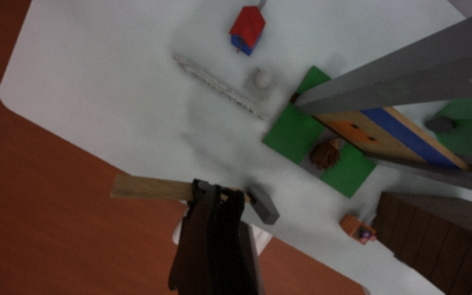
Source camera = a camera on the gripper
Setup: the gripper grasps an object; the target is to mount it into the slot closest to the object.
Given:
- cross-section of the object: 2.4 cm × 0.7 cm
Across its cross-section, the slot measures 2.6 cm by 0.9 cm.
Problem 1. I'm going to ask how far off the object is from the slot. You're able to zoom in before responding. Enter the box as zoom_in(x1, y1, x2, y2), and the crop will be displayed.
zoom_in(200, 150, 300, 250)
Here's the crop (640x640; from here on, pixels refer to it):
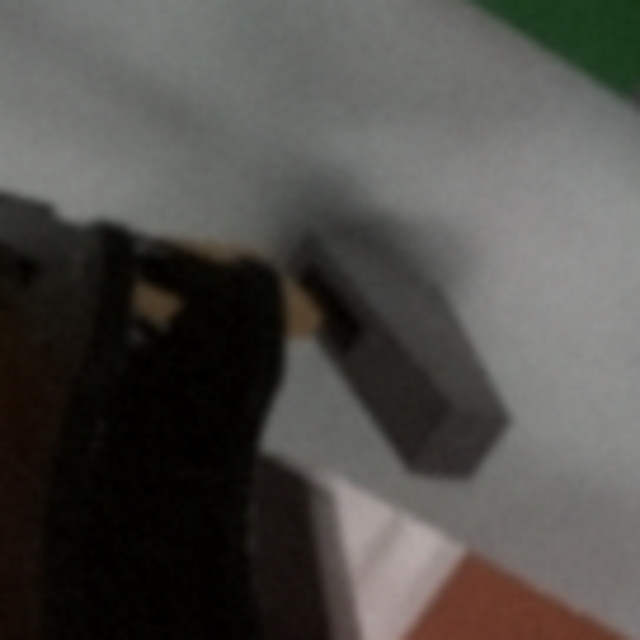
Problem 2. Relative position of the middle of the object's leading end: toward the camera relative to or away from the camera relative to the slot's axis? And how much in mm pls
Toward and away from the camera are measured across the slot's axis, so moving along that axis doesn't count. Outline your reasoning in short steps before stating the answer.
Leading end at (286, 292), slot at (327, 306)
Gap along the axis ≈ 21.8 mm
Pushed straight in, it lands at (349, 309)
Its miss has a component of 22.7 px toward the camera
Scale that way ≈ 3.04 px/mm
Offset = 22.7 / 3.04 = 7.5 mm
So: 7.5 mm toward
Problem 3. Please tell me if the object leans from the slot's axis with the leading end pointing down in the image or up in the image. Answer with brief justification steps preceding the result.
Leading end at (286, 292)
10 mm back along its center line: (254, 290)
If it were straight, that would be at (255, 284)
The difference has a component of 5.6 px down in the image
At about 4.72 px/mm, that's 5.6 / 4.72 = 1.2 mm
Its rear end leans asin(1.2 / 10) = 7° that way, so its leading end points up in the image
So: up
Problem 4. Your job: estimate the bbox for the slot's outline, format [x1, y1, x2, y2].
[292, 258, 365, 358]
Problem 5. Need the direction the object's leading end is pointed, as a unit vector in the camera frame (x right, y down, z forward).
[0.75, 0.27, 0.60]
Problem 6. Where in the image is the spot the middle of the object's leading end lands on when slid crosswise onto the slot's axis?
(264, 290)
